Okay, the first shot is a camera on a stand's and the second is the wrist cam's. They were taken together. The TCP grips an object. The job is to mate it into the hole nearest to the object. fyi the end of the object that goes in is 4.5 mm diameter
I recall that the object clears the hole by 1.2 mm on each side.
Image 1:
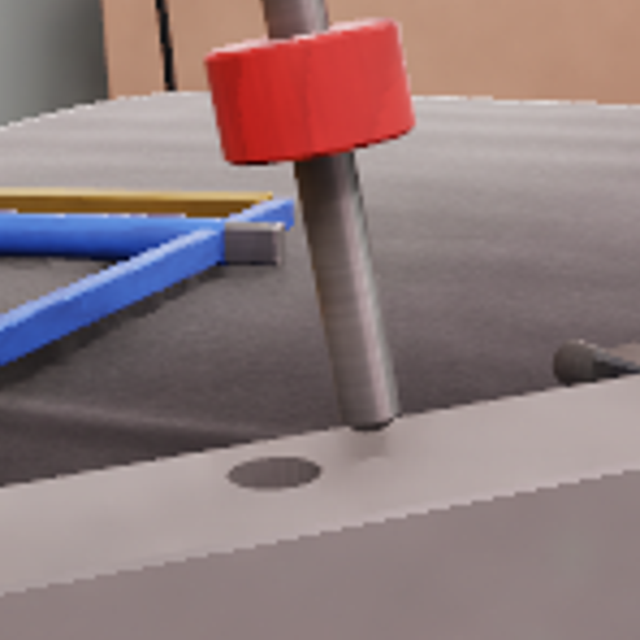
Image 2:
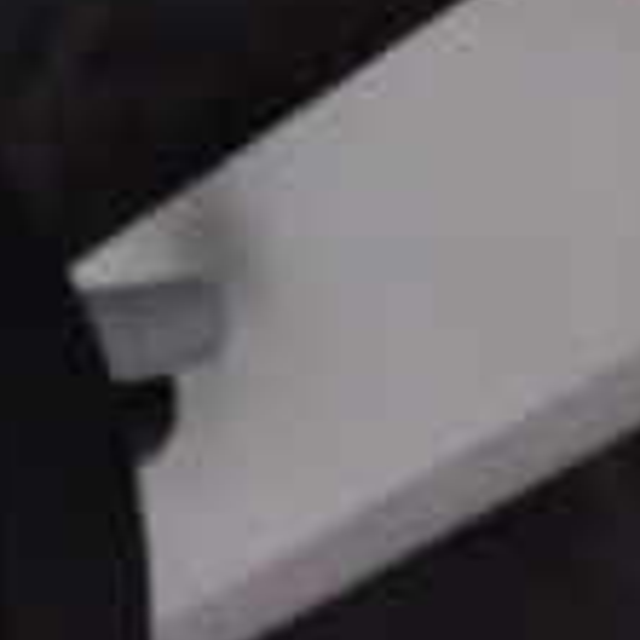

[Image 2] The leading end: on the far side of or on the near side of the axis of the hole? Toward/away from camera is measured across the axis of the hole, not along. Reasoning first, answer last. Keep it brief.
Image 2: leading end at (206, 320), hole at (119, 399)
Image 1: leading end at (372, 426), hole at (274, 473)
Let g be the gap along the axis, d the offset away from image 2's camera, and s the offset downward in image 2
s ≈ -2.8 mm
In image 2 it looks -5.0 mm out along the axis: 0.59 g + 0.81 d + 0.01 s = -5.0
In image 1 it looks 3.0 mm out along the axis: 0.94 g - 0.02 d - 0.34 s = 3.0
Solving: g = 2.0 mm, d = -7.6 mm
Answer: Near side
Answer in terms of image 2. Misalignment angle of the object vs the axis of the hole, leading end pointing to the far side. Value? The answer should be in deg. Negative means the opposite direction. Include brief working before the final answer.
If it were straight, the object would be seen about 35° from end-on
It's seen about 42° from end-on
Its tail end leans 42 - 35 = 7° to the far side, so its leading end points to the near side
Answer: -7
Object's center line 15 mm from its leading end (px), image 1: (336, 227)
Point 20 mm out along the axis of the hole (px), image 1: (257, 199)
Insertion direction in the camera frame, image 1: [0.07, 0.95, 0.31]
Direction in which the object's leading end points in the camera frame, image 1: [0.20, 0.95, 0.26]
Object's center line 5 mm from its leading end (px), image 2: (136, 330)
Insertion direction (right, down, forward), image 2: [0.67, -0.12, 0.74]
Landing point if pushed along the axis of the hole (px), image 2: (229, 314)
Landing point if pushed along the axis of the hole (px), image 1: (373, 452)
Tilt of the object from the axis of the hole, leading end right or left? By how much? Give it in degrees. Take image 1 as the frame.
7° right
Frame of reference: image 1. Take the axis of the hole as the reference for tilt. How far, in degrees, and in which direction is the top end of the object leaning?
7° to the left
